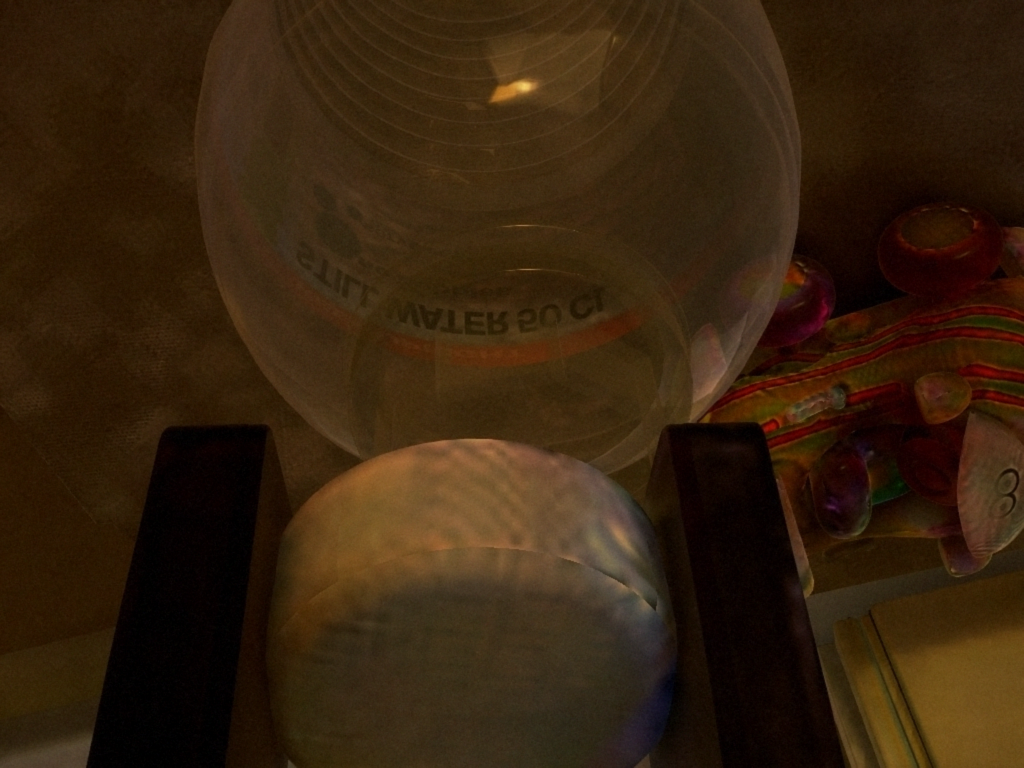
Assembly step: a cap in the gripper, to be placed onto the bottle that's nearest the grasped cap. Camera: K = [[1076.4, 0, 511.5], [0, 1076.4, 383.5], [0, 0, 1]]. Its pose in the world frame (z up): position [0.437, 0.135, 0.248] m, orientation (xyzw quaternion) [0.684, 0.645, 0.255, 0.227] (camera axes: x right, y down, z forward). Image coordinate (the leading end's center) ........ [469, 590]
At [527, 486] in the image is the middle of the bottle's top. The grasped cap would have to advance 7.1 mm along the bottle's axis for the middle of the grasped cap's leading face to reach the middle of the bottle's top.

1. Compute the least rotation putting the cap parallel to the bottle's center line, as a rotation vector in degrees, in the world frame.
[0, 4, 0]
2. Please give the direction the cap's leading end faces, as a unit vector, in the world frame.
[0.07, 0.00, -1.00]
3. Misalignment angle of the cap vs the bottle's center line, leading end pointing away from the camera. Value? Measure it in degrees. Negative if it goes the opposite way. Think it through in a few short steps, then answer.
Leading end at [469, 590]
10 mm back along its center line: [473, 701]
If it were straight, that would be at [473, 708]
The difference has a component of 6.3 px nearer to the camera
At about 8.65 px/mm, that's 6.3 / 8.65 = 0.7 mm
Its rear end leans asin(0.7 / 10) = 4° that way, so its leading end points further from the camera
So: 4
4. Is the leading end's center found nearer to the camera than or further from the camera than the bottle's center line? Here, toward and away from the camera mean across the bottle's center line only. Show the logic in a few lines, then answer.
Leading end at [469, 590], bottle at [527, 486]
Gap along the axis ≈ 7.1 mm
Pushed straight on, it lands at [467, 519]
Its miss has a component of 29.1 px further from the camera
Scale that way ≈ 8.9 px/mm
Offset = 29.1 / 8.9 = 3.3 mm
So: further
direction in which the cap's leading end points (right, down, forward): [-0.06, -0.58, 0.81]
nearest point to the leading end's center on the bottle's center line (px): [534, 556]
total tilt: 4°
